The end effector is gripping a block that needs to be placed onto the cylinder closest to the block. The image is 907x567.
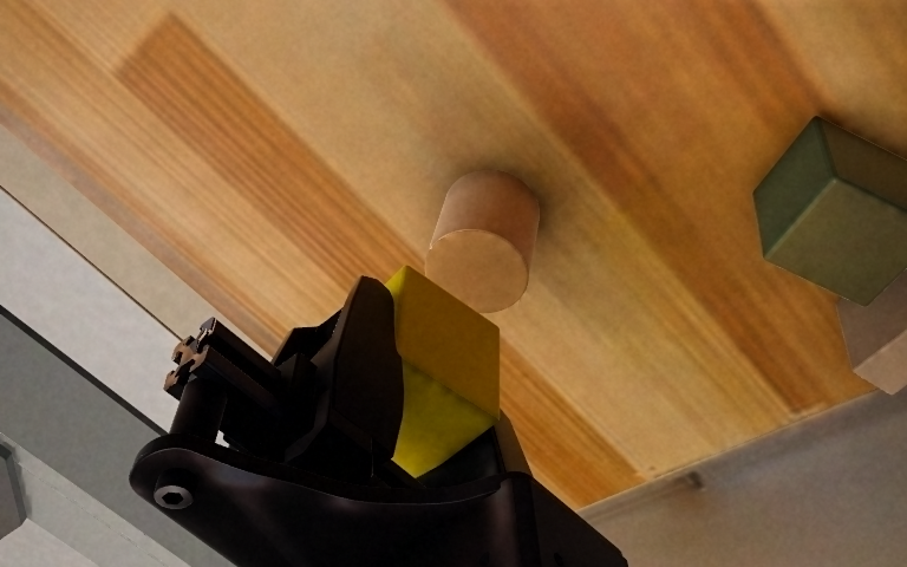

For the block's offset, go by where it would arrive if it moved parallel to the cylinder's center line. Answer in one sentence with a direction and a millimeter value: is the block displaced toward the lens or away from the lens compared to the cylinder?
It is displaced 7.0 mm toward the lens.
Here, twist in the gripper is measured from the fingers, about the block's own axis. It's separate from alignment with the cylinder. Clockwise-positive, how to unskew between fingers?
+10°
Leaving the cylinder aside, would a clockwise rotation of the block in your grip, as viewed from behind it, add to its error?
No
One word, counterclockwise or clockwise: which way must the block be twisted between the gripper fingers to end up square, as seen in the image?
clockwise
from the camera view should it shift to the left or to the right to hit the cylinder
to the right
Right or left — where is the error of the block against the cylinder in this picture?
Left
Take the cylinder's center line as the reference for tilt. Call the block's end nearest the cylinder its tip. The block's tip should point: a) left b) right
b
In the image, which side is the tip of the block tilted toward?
Left
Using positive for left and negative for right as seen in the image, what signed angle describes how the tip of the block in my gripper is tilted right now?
7°
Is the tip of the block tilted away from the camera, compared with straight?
Yes
